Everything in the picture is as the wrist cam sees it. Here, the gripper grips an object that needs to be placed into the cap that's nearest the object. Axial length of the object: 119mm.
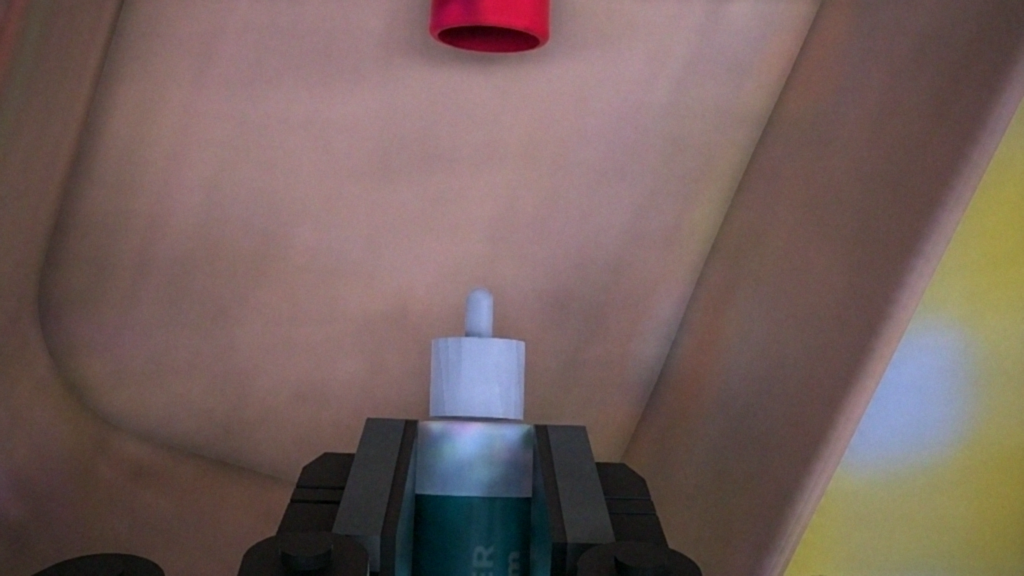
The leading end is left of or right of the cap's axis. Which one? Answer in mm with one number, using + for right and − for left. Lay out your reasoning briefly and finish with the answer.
Leading end at (480, 287), cap at (488, 38)
Gap along the axis ≈ 33.2 mm
Pushed straight in, it lands at (491, 42)
Its miss has a component of 3.3 px right
Scale that way ≈ 7.44 px/mm
Offset = 3.3 / 7.44 = 0.4 mm
So: 0.4

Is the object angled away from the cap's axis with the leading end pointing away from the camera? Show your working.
Leading end at (480, 287)
30 mm back along its center line: (474, 515)
If it were straight, that would be at (469, 512)
The difference has a component of 2.9 px toward the camera
At about 1.1 px/mm, that's 2.9 / 1.1 = 2.6 mm
Its back end leans asin(2.6 / 30) = 5° that way, so its leading end points away from the camera
So: yes

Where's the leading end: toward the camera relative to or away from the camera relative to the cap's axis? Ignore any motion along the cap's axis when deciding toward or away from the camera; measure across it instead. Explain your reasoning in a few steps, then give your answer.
Leading end at (480, 287), cap at (488, 38)
Gap along the axis ≈ 33.2 mm
Pushed straight in, it lands at (491, 42)
Its miss has a component of 3.3 px away from the camera
Scale that way ≈ 1.87 px/mm
Offset = 3.3 / 1.87 = 1.8 mm
So: away

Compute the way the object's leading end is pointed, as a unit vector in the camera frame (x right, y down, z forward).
[0.02, -0.99, 0.13]

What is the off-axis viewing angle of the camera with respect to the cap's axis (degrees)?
76°

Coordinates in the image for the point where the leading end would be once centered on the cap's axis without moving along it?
(476, 286)
